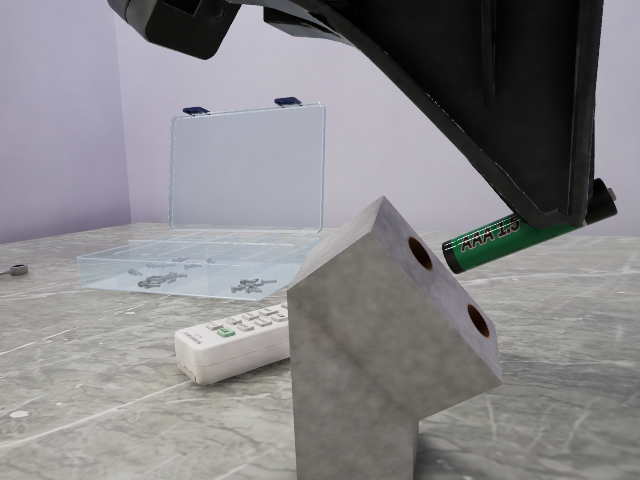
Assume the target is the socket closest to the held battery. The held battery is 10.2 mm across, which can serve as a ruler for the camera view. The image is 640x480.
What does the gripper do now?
Swing the held battery's tail end 10° toward the top of the picture, pivoting on its leading end. Move the held battery 5.9 mm toward the top of the picture and 4.2 mm to the far side. Then push it straight in.
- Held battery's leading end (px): (448, 259)
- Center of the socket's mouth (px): (420, 253)
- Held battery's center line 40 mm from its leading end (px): (595, 200)
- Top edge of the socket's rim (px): (409, 237)
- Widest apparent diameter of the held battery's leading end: 35 px
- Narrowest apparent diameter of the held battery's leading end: 9 px
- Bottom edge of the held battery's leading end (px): (455, 275)
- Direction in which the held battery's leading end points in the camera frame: [-0.80, 0.39, 0.46]
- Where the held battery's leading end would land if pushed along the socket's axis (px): (427, 271)
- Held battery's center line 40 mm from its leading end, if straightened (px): (581, 177)
